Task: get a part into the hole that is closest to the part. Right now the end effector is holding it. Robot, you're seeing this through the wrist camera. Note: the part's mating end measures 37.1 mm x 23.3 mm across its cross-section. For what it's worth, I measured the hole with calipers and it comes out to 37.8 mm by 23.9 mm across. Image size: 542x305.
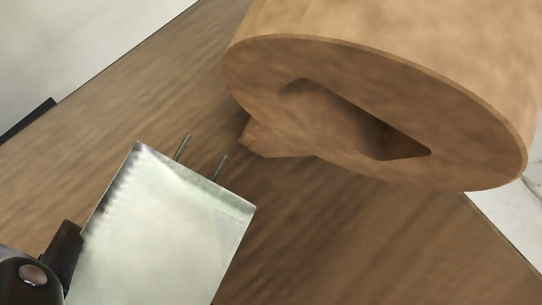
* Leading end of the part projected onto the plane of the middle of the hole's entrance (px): [239, 85]
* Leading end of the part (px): [207, 144]
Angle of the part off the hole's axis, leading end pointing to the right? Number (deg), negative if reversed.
1
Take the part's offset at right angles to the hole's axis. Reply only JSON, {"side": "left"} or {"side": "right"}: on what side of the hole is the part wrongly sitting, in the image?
{"side": "left"}
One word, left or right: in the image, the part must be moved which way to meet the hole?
right
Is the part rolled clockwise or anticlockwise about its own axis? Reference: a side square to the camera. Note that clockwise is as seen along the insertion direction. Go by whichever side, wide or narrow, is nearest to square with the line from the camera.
Clockwise
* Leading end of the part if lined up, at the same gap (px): [312, 192]
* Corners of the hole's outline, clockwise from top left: [265, 97], [302, 74], [439, 154], [375, 162]
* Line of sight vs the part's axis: 82°
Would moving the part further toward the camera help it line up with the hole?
Yes
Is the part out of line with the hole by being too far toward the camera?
No
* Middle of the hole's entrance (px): [343, 122]
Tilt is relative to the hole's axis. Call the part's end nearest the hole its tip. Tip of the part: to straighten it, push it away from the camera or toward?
Away
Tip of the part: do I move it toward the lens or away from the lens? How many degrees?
Away from the lens, 4°
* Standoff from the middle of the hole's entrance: 21 mm
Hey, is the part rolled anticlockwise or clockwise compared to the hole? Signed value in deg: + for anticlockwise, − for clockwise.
1
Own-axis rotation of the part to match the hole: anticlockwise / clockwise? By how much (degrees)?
Clockwise, 1°
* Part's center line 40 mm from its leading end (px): [137, 273]
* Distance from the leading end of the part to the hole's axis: 31 mm
